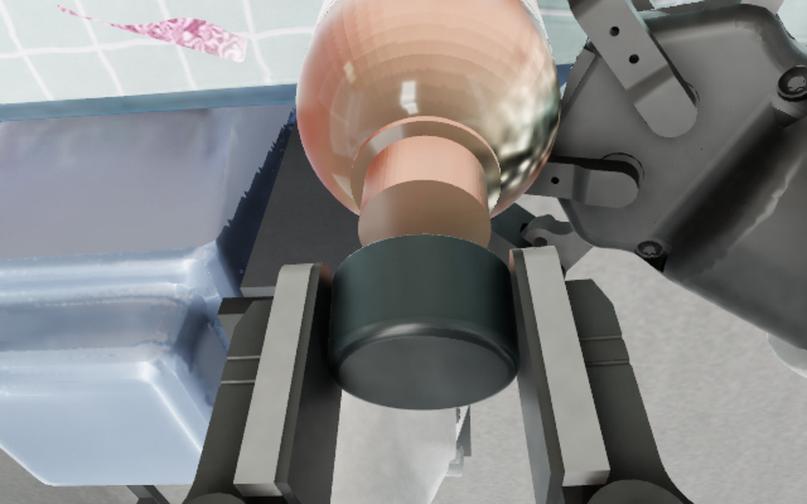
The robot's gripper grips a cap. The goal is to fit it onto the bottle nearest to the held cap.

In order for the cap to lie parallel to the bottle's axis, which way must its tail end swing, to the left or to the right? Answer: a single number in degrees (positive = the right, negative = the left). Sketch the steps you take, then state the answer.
Leading end at [422, 288]
10 mm back along its center line: [422, 340]
If it were straight, that would be at [421, 334]
The difference has a component of 2.0 px to the right
At about 6.22 px/mm, that's 2.0 / 6.22 = 0.3 mm
Its tail end leans asin(0.3 / 10) = 2° that way, so its leading end points to the left
Answer: -2

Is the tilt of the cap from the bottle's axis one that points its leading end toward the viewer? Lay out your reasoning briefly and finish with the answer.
If it were straight, the cap would be seen about 47° from end-on
It's seen about 57° from end-on
Its tail end leans 57 - 47 = 10° away from the viewer, so its leading end points toward the viewer
Answer: yes

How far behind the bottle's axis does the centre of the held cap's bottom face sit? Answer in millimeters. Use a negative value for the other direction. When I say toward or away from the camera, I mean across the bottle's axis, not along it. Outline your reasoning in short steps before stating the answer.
Leading end at [422, 288], bottle at [424, 233]
Gap along the axis ≈ 13.8 mm
Pushed straight on, it lands at [423, 234]
Its miss has a component of 1.6 px away from the viewer
Scale that way ≈ 3.94 px/mm
Offset = 1.6 / 3.94 = 0.4 mm
Answer: 0.4
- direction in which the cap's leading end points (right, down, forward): [0.01, -0.80, 0.60]
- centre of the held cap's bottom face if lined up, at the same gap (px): [422, 286]
